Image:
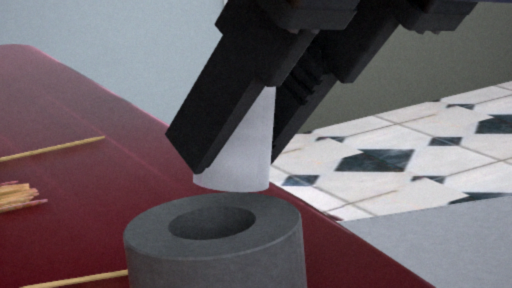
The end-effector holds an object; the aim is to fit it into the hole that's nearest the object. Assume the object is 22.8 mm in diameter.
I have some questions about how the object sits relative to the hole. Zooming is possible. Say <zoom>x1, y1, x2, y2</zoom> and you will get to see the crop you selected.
<zoom>110, 48, 350, 288</zoom>
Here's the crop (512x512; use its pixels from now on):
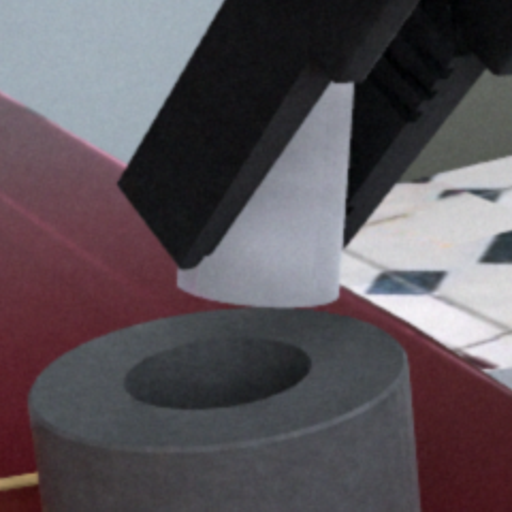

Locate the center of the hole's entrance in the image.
[217, 372]

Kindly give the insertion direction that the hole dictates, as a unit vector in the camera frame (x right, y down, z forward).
[0.09, 0.95, 0.30]

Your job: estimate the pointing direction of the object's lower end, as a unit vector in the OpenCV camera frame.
[-0.09, 0.98, 0.17]

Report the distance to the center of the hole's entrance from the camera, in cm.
33.1 cm

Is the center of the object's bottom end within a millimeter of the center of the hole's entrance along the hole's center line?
no

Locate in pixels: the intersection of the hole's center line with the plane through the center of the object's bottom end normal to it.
[210, 310]

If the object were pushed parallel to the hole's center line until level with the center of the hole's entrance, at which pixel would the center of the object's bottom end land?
[264, 350]

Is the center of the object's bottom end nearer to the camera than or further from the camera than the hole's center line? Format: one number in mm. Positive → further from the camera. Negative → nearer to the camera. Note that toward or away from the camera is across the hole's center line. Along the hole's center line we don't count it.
6.6

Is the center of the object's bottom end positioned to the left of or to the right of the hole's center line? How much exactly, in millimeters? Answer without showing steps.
6.7 mm right

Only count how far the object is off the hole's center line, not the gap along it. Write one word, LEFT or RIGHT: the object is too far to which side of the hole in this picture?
RIGHT

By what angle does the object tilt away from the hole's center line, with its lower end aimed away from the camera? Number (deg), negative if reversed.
-7

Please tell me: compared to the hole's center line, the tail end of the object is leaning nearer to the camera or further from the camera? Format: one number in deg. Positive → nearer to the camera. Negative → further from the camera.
-7

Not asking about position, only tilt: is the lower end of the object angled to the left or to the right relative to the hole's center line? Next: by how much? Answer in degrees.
11 degrees left

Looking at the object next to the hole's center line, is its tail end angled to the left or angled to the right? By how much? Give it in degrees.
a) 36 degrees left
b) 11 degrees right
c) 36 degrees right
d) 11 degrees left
b

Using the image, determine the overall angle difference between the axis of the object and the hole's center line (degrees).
13
